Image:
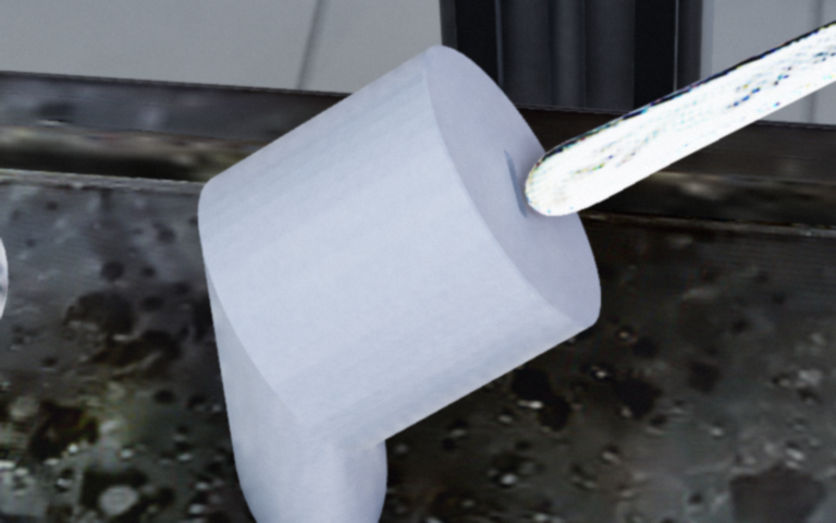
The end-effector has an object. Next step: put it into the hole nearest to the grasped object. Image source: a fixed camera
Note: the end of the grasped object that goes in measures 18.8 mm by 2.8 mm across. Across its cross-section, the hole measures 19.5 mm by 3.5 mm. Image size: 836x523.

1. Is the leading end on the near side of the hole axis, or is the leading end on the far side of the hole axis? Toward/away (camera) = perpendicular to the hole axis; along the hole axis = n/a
near side

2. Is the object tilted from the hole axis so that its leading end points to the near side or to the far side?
near side

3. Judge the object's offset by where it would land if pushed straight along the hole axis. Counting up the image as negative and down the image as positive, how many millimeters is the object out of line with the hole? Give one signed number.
+4 mm
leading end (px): [526, 197]
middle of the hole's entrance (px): [515, 183]
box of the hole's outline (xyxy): [504, 150, 527, 217]
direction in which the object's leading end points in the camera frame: [-0.87, 0.41, 0.28]
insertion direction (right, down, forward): [-0.82, 0.47, 0.32]
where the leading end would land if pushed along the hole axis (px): [521, 200]
